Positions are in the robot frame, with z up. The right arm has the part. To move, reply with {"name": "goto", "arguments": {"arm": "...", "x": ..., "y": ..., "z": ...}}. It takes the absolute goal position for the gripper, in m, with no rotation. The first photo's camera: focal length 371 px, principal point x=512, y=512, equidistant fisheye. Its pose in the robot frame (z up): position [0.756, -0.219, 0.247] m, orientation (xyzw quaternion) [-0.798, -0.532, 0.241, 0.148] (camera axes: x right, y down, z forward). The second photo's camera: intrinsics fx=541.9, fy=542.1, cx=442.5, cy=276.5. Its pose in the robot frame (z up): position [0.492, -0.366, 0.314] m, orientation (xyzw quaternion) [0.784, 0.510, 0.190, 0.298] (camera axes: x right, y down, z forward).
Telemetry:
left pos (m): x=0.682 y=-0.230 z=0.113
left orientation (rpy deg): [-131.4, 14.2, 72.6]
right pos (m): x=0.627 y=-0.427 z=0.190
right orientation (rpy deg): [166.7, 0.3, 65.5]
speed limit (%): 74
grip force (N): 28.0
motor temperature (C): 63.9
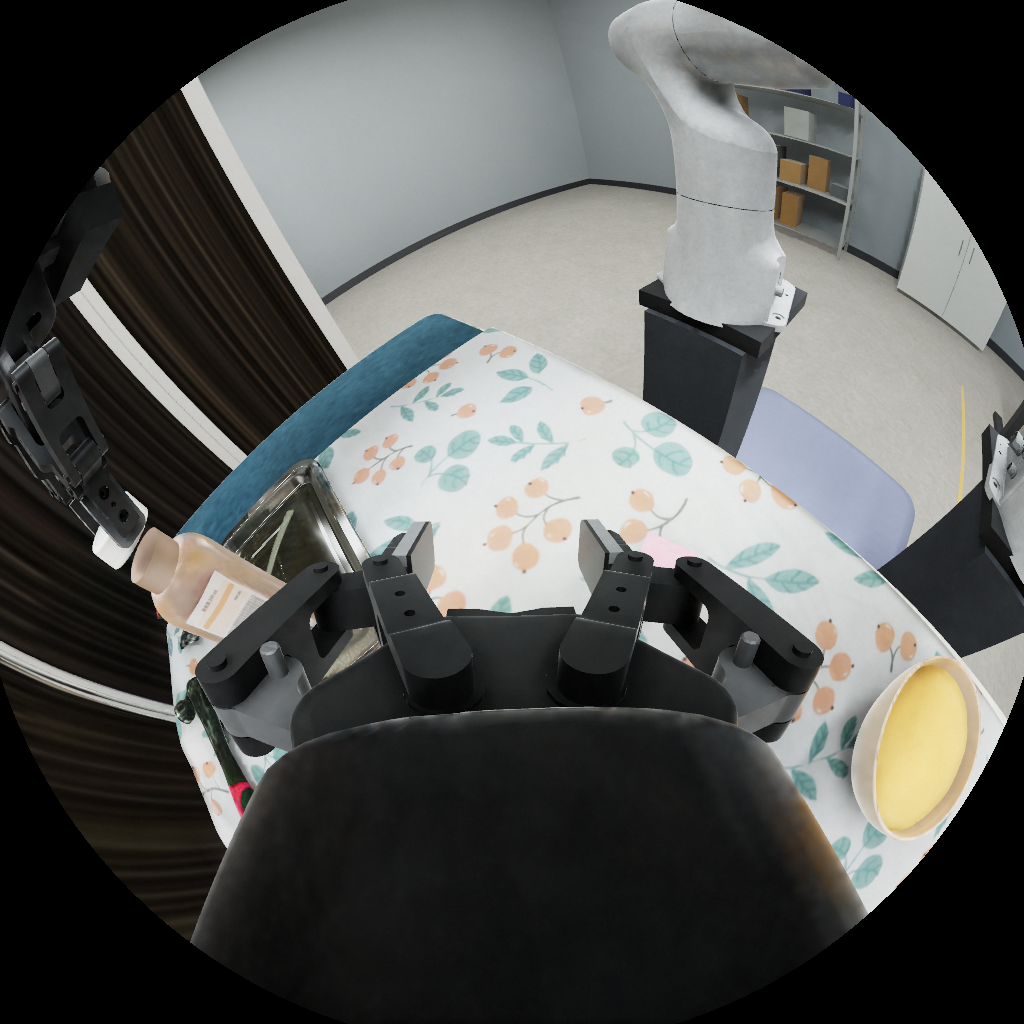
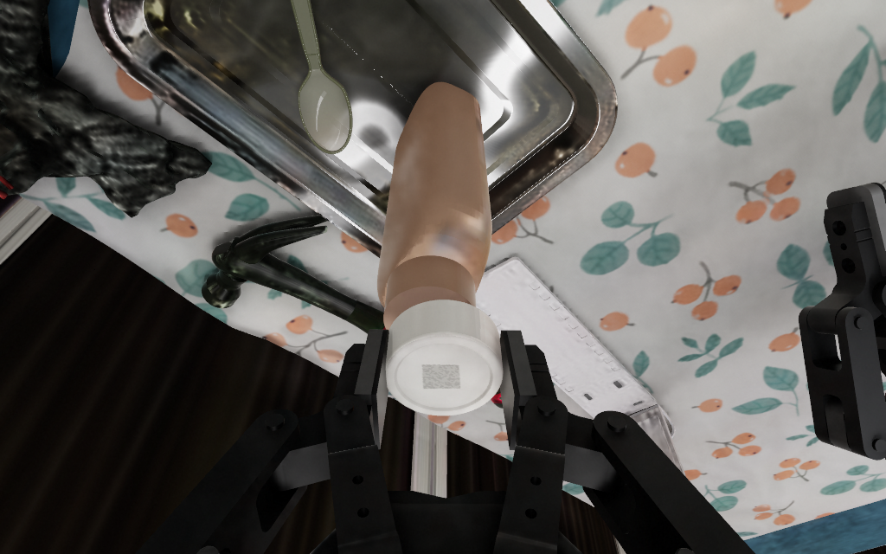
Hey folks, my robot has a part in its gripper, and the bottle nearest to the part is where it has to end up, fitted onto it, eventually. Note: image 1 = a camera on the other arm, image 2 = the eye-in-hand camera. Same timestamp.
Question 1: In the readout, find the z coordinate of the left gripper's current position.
0.113 m
